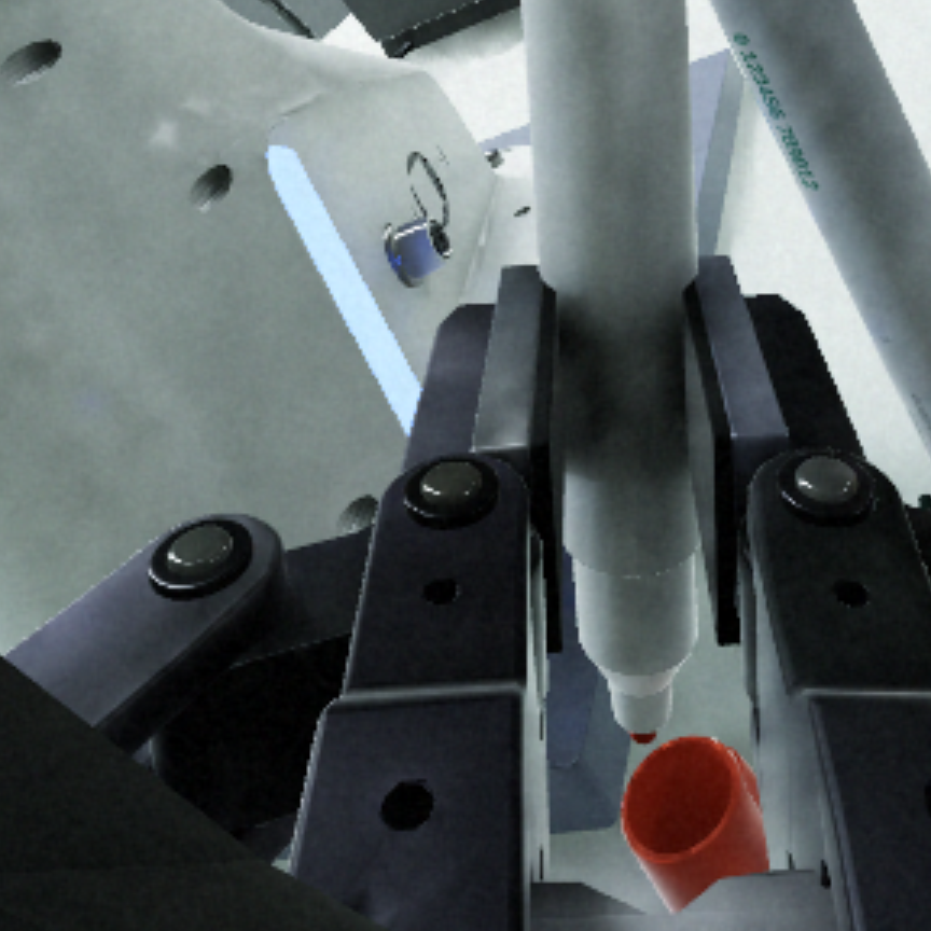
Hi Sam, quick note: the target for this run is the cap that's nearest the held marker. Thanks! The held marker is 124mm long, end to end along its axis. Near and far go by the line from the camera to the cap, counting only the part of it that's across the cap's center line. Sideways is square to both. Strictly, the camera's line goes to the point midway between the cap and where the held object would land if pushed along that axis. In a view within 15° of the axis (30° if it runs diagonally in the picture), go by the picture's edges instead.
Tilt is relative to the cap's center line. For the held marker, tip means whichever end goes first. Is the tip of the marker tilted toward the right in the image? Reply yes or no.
no

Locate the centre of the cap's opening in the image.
x=679, y=795

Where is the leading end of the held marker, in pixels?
x=643, y=738

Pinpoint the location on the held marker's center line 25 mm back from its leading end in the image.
x=634, y=565

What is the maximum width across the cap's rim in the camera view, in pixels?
123

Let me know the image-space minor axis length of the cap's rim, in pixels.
93

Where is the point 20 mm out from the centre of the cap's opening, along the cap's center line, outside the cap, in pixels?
x=608, y=683

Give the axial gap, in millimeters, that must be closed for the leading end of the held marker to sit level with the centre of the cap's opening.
10.2 mm

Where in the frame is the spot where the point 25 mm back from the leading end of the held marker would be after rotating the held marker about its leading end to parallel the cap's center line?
x=551, y=592

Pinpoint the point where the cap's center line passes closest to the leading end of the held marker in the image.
x=644, y=739

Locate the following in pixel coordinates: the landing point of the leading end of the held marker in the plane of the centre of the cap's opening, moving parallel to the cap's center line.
x=678, y=795

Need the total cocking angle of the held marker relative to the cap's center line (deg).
24.1
